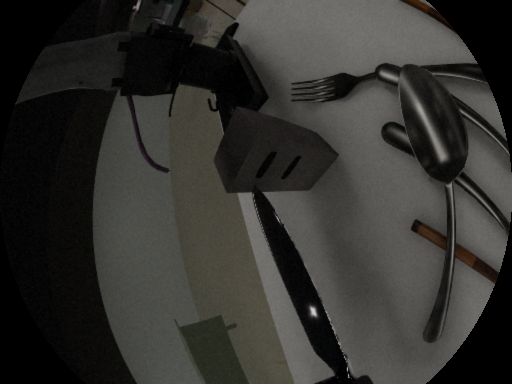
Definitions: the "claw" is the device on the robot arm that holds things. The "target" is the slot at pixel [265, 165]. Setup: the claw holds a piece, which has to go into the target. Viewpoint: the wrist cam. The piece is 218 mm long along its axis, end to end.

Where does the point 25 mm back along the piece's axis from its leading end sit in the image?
(269, 221)
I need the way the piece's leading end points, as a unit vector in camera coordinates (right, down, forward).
[-0.35, -0.74, 0.57]
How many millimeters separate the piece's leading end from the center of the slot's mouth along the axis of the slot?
5.2 mm
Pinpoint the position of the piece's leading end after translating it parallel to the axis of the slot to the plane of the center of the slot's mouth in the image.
(249, 180)
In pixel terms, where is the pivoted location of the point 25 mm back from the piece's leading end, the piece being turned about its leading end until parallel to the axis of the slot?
(272, 221)
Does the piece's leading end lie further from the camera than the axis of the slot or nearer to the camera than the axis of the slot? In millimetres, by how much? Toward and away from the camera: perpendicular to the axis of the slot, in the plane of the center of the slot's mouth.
4.8 mm further
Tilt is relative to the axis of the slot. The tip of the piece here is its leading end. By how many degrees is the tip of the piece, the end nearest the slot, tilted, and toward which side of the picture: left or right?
3° to the right
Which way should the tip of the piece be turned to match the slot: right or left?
Left
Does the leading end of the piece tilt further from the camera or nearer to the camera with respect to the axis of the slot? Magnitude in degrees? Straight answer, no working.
4° further
